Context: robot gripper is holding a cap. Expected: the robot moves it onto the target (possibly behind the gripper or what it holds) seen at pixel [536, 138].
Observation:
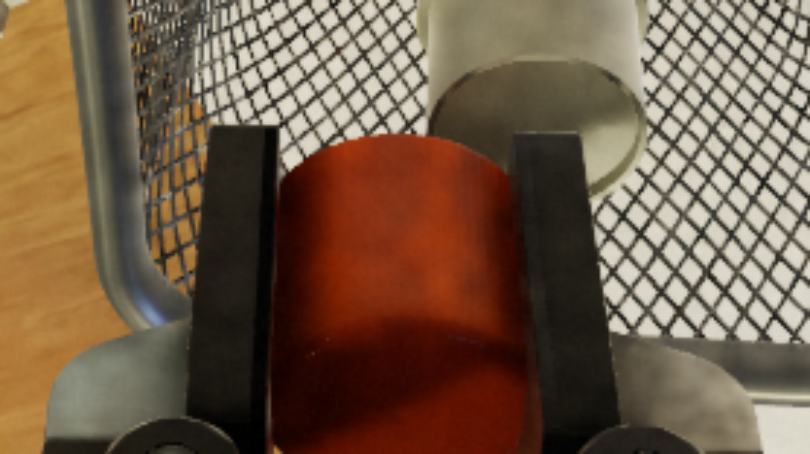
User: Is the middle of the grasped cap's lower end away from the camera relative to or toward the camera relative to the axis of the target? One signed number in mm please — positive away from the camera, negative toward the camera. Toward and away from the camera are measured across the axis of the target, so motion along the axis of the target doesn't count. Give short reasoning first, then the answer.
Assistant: Leading end at (394, 227), target at (536, 138)
Gap along the axis ≈ 11.8 mm
Pushed straight on, it lands at (398, 149)
Its miss has a component of 11.6 px away from the camera
Scale that way ≈ 6.81 px/mm
Offset = 11.6 / 6.81 = 1.7 mm
So: 1.7
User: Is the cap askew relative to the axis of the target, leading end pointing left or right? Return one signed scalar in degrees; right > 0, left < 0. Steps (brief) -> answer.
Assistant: Leading end at (394, 227)
20 mm back along its center line: (399, 379)
If it were straight, that would be at (387, 378)
The difference has a component of 12.0 px right
At about 10.55 px/mm, that's 12.0 / 10.55 = 1.1 mm
Its rear end leans asin(1.1 / 20) = 3° that way, so its leading end points left
So: -3
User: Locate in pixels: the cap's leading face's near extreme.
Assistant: (391, 131)
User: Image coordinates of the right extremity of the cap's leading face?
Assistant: (526, 223)
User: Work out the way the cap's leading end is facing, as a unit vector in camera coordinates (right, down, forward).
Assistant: [0.01, -0.70, 0.71]
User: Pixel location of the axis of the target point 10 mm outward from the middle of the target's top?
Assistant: (538, 204)
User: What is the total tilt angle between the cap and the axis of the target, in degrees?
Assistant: 3°
